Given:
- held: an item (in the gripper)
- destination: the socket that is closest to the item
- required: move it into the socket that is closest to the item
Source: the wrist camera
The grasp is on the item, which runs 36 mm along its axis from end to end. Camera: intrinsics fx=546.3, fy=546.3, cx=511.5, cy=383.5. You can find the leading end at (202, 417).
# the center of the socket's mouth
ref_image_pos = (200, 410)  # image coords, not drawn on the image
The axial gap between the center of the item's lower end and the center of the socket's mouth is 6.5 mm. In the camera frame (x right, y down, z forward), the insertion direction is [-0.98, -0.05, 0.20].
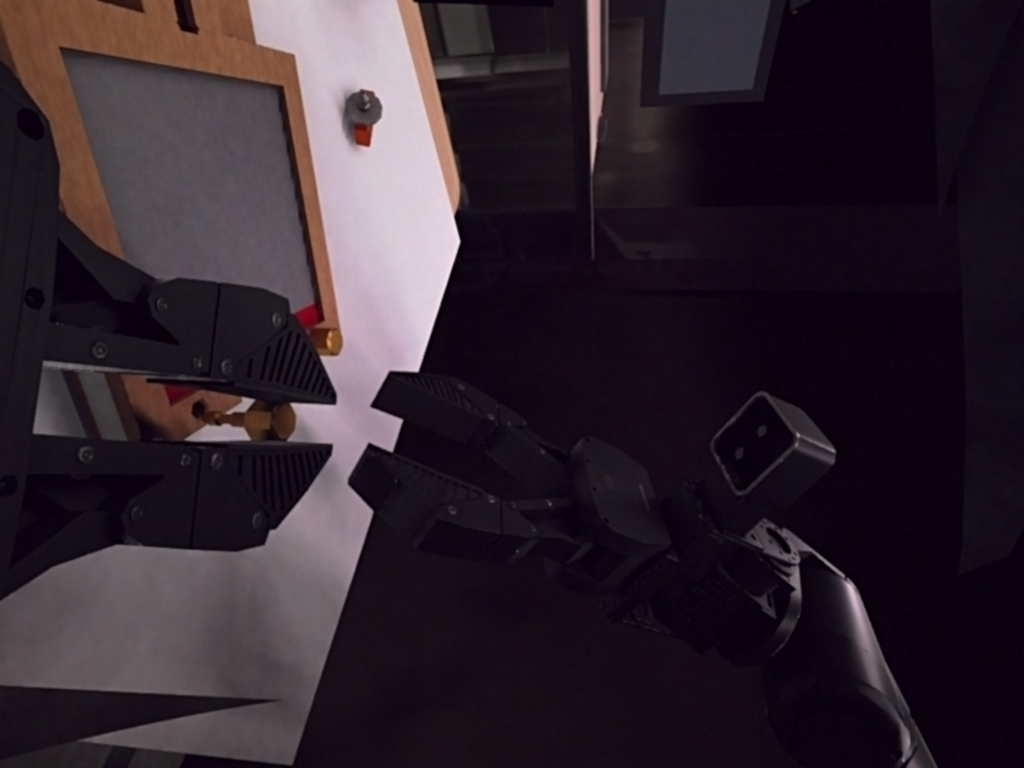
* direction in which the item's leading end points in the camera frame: [-0.98, -0.03, 0.21]
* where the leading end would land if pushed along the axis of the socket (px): (188, 416)
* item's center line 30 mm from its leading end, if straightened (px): (271, 422)

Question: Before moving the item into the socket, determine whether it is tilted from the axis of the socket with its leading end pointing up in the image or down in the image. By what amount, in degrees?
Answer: down, 1 deg

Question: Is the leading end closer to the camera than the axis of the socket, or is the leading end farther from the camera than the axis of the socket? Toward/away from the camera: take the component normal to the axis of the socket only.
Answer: closer

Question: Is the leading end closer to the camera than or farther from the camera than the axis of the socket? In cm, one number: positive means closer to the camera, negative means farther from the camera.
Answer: 0.58

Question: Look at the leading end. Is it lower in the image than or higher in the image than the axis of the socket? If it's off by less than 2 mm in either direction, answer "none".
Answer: lower

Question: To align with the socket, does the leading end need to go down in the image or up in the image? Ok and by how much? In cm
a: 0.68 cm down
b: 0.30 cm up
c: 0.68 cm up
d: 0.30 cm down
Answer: b

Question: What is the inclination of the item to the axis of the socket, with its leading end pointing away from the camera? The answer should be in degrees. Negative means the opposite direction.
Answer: 1

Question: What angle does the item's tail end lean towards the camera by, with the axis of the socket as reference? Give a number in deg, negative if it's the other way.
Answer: 1
